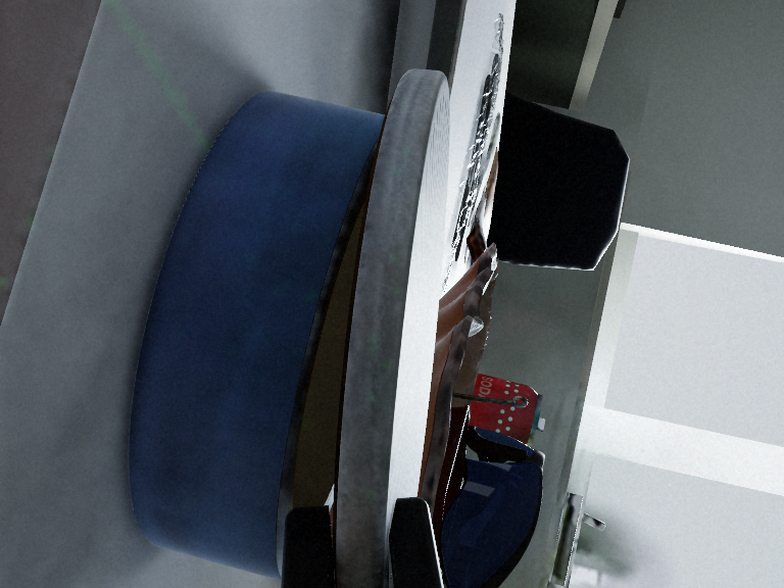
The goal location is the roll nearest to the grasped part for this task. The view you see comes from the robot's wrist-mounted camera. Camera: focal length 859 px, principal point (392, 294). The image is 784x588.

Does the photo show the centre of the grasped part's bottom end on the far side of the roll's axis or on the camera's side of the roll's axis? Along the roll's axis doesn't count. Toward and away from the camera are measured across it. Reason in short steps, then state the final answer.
Leading end at (381, 348), roll at (352, 348)
Gap along the axis ≈ 7.9 mm
Pushed straight on, it lands at (341, 338)
Its miss has a component of 12.5 px towards the camera
Scale that way ≈ 0.77 px/mm
Offset = 12.5 / 0.77 = 16.2 mm
Final answer: Camera's side
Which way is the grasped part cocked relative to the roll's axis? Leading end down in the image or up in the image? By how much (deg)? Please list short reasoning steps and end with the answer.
Leading end at (381, 348)
10 mm back along its center line: (434, 354)
If it were straight, that would be at (433, 361)
The difference has a component of 7.0 px up in the image
At about 5.33 px/mm, that's 7.0 / 5.33 = 1.3 mm
Its back end leans asin(1.3 / 10) = 7° that way, so its leading end points down in the image
Final answer: Down, 7°
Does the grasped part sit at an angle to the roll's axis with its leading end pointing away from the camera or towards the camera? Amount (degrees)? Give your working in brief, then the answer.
If it were straight, the grasped part would be seen about 83° from end-on
It's seen about 84° from end-on
Its back end leans 84 - 83 = 1° away from the camera, so its leading end points towards the camera
Final answer: Towards, 1°
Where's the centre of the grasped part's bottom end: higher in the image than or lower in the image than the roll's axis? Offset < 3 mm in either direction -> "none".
none
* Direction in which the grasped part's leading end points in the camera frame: [-0.99, -0.10, 0.10]
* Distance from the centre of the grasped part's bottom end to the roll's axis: 16.2 mm
